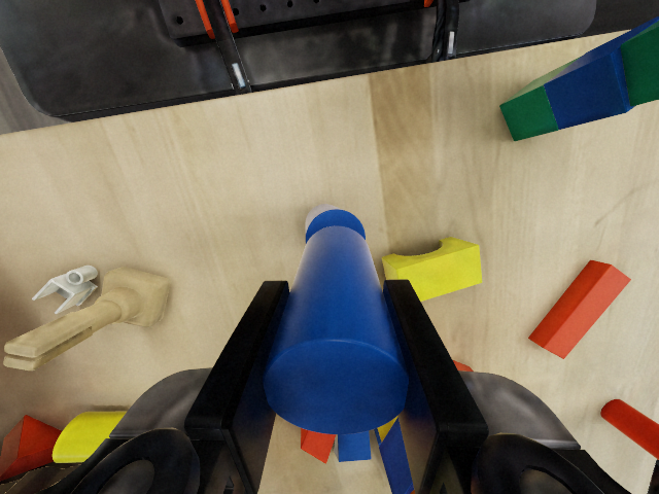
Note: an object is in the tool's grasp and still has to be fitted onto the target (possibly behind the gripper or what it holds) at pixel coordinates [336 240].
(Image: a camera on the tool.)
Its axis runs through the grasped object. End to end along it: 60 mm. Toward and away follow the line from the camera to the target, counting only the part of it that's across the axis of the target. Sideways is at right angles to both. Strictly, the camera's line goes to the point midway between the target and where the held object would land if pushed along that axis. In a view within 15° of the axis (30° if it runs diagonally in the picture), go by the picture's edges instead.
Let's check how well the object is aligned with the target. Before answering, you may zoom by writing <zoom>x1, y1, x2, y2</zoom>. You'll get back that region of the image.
<zoom>190, 140, 520, 470</zoom>
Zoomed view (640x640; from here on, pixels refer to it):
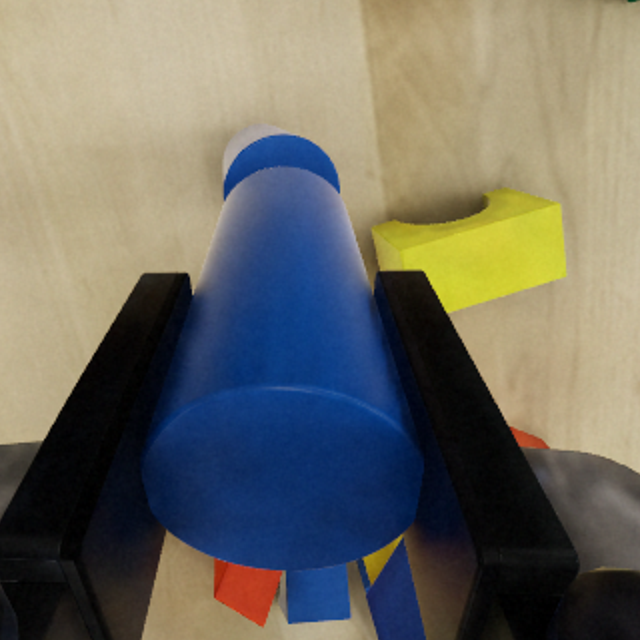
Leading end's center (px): (283, 226)
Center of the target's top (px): (282, 194)
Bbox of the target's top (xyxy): [222, 135, 341, 250]
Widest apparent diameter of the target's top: 119 px
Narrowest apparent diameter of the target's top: 114 px
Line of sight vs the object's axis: 27.1 degrees
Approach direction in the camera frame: [-0.11, -0.24, 0.97]
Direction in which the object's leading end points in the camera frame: [0.03, -0.41, 0.91]

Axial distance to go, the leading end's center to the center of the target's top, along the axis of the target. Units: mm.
Can't tell exactly from nearly end-on: roughly 6 to 17 mm. A look from the side would help.
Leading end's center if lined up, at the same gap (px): (288, 202)
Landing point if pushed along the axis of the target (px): (278, 216)
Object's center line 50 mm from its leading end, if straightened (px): (345, 346)

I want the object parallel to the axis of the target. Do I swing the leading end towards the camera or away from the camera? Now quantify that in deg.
Away, 5.5 degrees

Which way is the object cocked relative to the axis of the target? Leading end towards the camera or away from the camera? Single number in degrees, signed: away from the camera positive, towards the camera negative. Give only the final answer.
-5.5

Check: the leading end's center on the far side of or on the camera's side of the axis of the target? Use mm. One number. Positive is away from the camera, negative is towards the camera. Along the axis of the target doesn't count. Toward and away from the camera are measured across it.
+4.4

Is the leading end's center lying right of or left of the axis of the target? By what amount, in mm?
Left, 3.6 mm

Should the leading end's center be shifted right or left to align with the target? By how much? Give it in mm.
Right, 3.6 mm

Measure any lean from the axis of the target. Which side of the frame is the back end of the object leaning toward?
Left
